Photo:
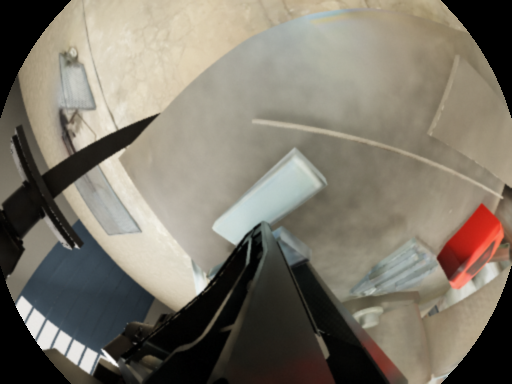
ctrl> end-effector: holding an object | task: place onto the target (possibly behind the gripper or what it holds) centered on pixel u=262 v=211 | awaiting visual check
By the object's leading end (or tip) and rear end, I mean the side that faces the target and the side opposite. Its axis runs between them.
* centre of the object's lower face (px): (251, 262)
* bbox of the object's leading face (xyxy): [209, 225, 312, 283]
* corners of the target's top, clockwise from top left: (211, 228), (295, 152), (328, 186), (240, 248)
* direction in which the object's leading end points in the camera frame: [0.23, -0.54, 0.81]
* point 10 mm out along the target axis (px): (258, 226)
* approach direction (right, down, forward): [0.15, -0.55, 0.82]
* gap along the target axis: 0.98 cm
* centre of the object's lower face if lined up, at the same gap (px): (259, 226)
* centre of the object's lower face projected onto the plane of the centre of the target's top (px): (254, 248)
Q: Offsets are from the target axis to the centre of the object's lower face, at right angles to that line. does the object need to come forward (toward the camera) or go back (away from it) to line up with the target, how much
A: forward, 27.3 mm
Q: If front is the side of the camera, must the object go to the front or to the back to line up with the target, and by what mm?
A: To the front, 27.3 mm.
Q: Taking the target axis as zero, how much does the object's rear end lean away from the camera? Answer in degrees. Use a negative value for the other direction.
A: 1
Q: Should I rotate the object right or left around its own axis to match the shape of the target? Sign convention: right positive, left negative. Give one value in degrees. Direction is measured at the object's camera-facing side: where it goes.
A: 1
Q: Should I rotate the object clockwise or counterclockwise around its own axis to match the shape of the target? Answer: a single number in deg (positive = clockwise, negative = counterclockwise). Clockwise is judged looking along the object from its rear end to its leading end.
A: 1
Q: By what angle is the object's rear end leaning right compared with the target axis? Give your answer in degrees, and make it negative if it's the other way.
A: -4
